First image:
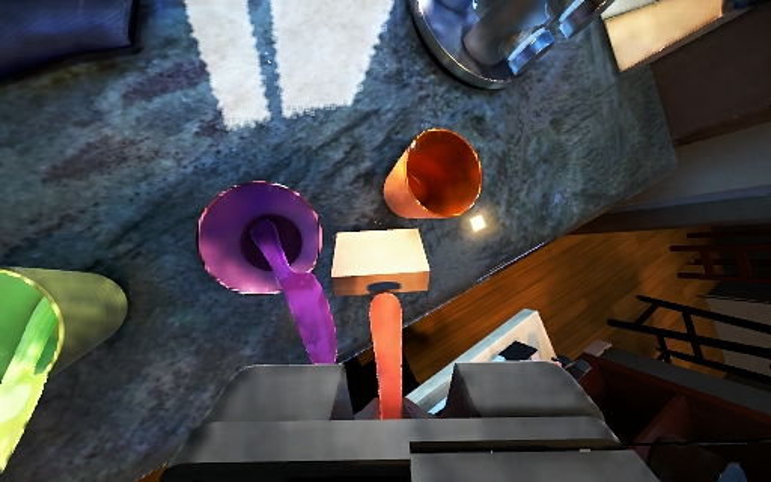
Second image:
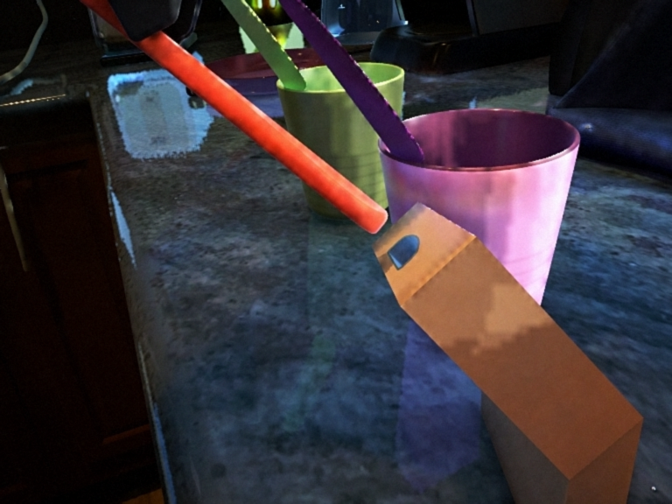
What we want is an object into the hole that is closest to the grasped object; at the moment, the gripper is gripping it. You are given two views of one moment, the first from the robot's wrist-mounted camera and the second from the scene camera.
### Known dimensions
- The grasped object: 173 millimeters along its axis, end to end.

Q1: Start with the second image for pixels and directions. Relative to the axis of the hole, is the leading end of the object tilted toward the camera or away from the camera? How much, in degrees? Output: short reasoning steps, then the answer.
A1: Leading end at [382, 224]
50 mm back along its center line: [230, 103]
If it were straight, that would be at [247, 83]
The difference has a component of 0.2 px away from the camera
At about 0.62 px/mm, that's 0.2 / 0.62 = 0.3 mm
Its tail end leans asin(0.3 / 50) = 0° that way
Final answer: 0°

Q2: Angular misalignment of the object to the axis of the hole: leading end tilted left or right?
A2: Right

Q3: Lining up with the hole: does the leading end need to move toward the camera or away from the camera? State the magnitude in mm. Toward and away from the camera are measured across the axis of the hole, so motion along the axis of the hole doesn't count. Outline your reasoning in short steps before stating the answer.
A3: The second image: leading end at [382, 224], hole at [404, 248]
The first image: leading end at [384, 294], hole at [383, 286]
Let g be the gap along the axis, d the offset away from the second image's camera, and s the offset to the right in the second image
s ≈ 0.1 mm
In the second image it looks 8.7 mm out along the axis: 0.98 g + 0.22 d = 8.7
In the first image it looks 0.2 mm across the axis (right is positive): -1.0 d + 0.01 s = 0.2
Solving: g = 8.9 mm, d = -0.2 mm
Final answer: Away, 0.2 mm
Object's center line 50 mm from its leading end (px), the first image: [389, 363]
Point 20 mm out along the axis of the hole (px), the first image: [385, 306]
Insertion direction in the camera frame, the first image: [-0.06, -0.59, 0.80]
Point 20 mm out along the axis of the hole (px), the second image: [353, 194]
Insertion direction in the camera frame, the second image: [0.69, 0.71, 0.14]
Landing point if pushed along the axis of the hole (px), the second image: [405, 248]
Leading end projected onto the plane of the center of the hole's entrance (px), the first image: [384, 285]
